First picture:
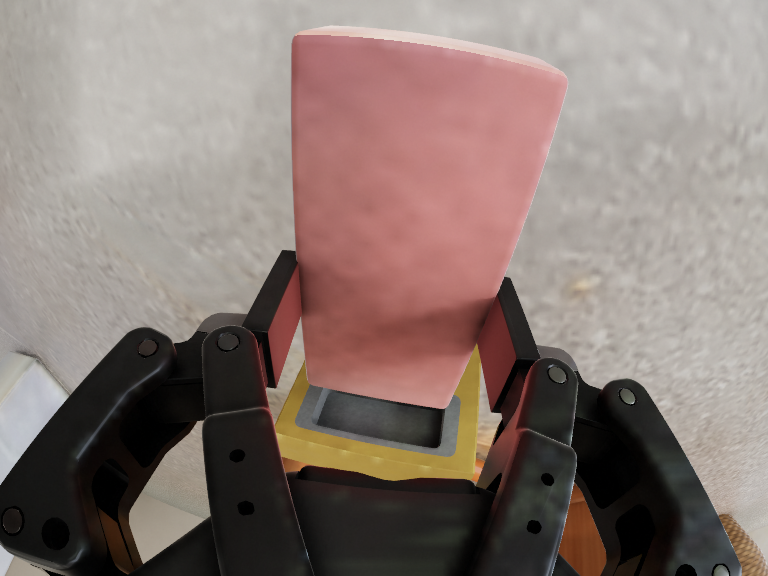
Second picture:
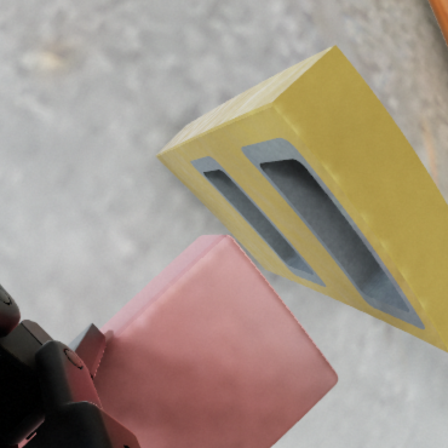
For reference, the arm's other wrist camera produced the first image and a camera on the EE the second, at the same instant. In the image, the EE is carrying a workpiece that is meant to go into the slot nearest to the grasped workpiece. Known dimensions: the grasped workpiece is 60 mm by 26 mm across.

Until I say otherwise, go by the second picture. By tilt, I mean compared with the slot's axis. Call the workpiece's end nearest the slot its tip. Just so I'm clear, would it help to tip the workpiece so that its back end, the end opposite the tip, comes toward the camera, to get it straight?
No
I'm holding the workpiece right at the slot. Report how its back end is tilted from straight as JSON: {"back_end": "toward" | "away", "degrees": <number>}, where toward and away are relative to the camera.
{"back_end": "toward", "degrees": 5.5}
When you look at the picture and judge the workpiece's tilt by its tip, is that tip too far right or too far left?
The tip is too far right.
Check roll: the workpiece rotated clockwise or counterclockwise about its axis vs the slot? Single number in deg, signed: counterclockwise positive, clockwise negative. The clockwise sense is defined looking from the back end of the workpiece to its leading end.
3.5
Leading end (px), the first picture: [380, 375]
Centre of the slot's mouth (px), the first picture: [379, 412]
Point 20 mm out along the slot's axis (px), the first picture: [380, 388]
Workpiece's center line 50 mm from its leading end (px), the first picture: [394, 292]
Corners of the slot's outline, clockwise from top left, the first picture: [327, 377], [446, 399], [439, 449], [309, 423]
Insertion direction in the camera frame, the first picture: [-0.03, 0.79, 0.62]
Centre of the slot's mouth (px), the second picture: [337, 236]
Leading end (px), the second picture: [275, 304]
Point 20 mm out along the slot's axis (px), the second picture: [296, 279]
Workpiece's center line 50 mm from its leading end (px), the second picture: [158, 414]
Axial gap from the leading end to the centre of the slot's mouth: 31 mm
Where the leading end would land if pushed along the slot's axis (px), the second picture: [338, 236]
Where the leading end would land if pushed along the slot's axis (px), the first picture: [379, 413]
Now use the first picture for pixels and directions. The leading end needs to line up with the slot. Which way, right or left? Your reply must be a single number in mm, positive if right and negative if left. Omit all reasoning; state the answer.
0
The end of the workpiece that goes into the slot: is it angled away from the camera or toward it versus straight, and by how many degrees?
Away from the camera, 4.5°
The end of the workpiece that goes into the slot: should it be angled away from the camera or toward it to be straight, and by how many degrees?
Toward the camera, 4.5°
